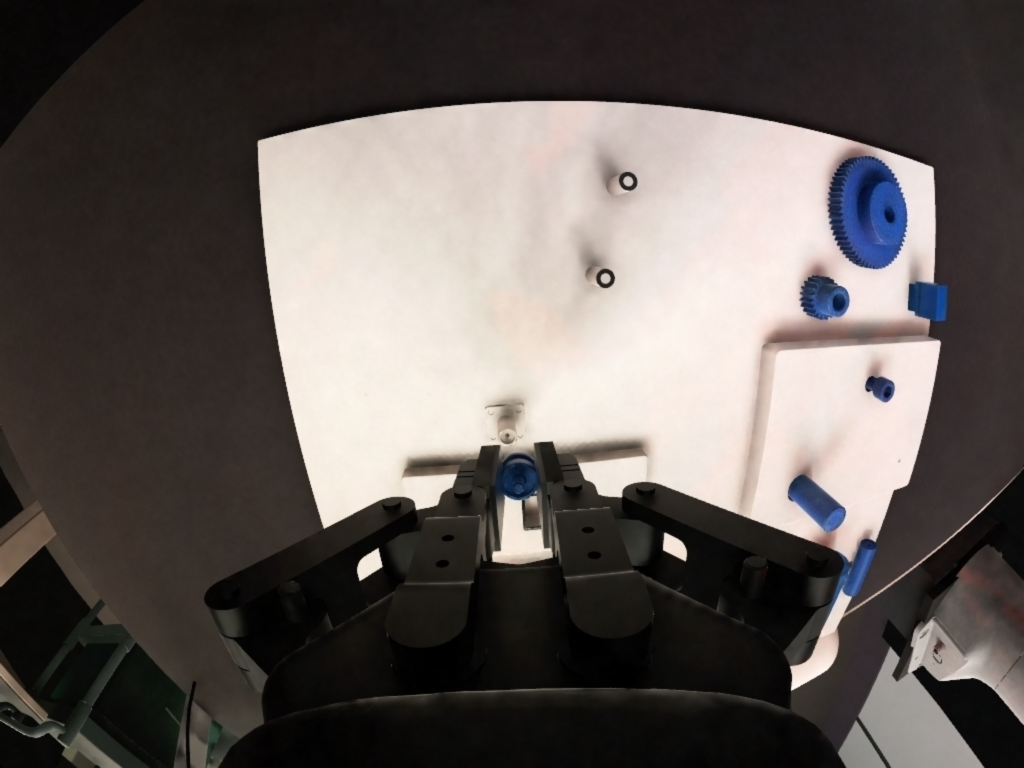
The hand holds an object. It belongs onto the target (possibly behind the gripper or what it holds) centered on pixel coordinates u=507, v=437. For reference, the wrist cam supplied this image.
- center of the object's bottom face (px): (519, 469)
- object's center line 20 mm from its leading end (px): (519, 486)
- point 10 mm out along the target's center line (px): (509, 448)
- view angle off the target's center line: 25 degrees
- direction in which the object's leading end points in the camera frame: [0.01, -0.08, 1.00]
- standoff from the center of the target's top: 24.5 mm
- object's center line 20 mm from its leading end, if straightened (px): (523, 498)
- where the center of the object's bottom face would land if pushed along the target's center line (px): (514, 442)
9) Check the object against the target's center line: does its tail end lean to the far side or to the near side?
near side
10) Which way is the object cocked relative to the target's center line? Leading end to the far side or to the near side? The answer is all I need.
far side
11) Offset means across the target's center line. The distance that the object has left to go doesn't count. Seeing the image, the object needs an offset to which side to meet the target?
The left
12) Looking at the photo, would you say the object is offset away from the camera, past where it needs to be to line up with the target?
Yes
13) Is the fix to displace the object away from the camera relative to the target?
No
